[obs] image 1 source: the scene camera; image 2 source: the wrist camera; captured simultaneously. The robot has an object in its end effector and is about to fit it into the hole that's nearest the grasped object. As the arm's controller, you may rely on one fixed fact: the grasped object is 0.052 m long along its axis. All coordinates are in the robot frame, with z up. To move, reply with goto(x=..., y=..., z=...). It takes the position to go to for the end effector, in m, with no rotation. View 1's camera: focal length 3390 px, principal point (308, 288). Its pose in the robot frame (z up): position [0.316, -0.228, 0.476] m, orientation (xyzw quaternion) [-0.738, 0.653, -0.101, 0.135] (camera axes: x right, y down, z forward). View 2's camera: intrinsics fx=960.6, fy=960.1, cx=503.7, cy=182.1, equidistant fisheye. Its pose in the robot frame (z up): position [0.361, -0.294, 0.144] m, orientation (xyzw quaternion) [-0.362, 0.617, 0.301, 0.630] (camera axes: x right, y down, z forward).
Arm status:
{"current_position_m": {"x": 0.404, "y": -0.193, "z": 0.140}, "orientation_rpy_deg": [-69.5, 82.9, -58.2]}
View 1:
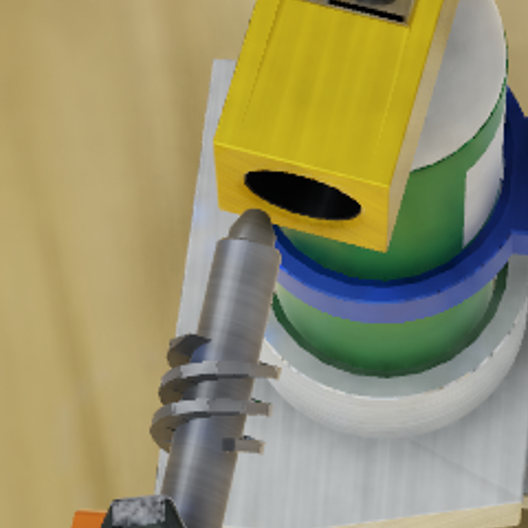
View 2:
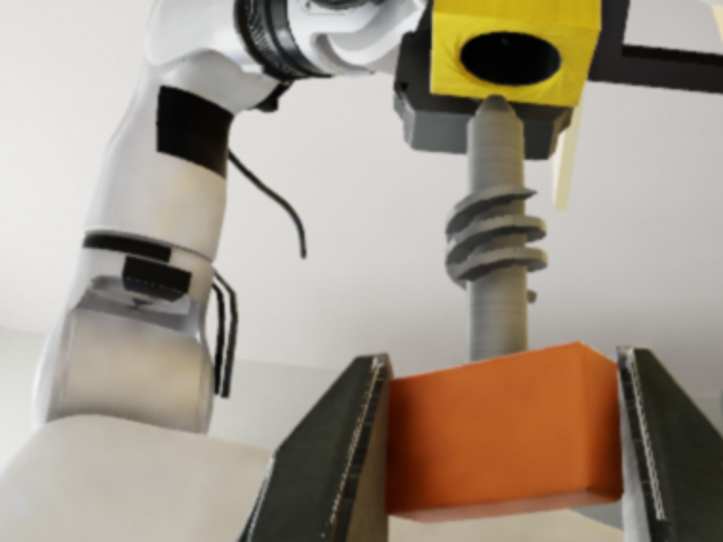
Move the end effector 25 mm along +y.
goto(x=0.404, y=-0.168, z=0.140)
